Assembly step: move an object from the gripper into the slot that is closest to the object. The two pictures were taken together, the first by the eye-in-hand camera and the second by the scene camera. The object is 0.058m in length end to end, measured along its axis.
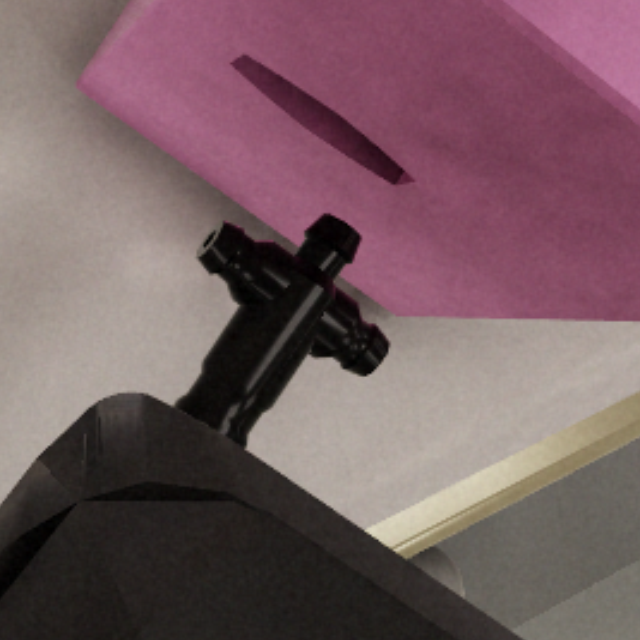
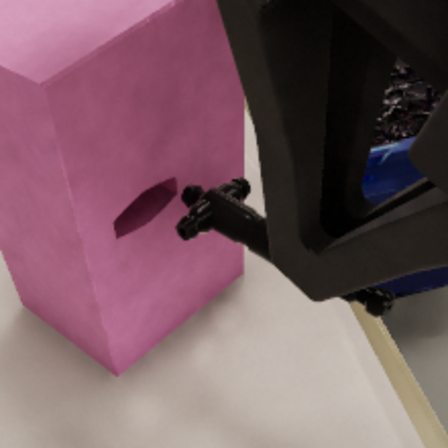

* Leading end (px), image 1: (341, 226)
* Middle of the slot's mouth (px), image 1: (322, 122)
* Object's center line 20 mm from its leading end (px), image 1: (231, 393)
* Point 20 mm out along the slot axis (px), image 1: (217, 285)
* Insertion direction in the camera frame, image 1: [0.54, -0.84, 0.07]
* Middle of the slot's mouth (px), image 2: (146, 207)
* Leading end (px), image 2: (187, 193)
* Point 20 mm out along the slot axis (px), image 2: (203, 239)
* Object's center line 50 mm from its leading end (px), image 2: (356, 289)
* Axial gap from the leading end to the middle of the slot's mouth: 8.7 mm
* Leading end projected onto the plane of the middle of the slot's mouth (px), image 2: (163, 181)
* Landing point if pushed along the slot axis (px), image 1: (387, 154)

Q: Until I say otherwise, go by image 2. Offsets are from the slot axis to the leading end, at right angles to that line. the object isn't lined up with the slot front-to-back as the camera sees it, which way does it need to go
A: forward, toward the camera

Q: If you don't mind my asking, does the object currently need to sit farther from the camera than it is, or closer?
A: closer

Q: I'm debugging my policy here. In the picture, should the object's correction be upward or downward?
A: Downward

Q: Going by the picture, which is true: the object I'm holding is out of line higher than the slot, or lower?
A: higher

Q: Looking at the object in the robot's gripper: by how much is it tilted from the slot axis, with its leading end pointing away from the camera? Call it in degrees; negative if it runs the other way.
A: -1

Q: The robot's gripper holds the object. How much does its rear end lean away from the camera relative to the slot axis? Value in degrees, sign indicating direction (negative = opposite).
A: 1

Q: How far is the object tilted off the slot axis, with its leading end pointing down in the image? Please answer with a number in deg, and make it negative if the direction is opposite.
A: -2
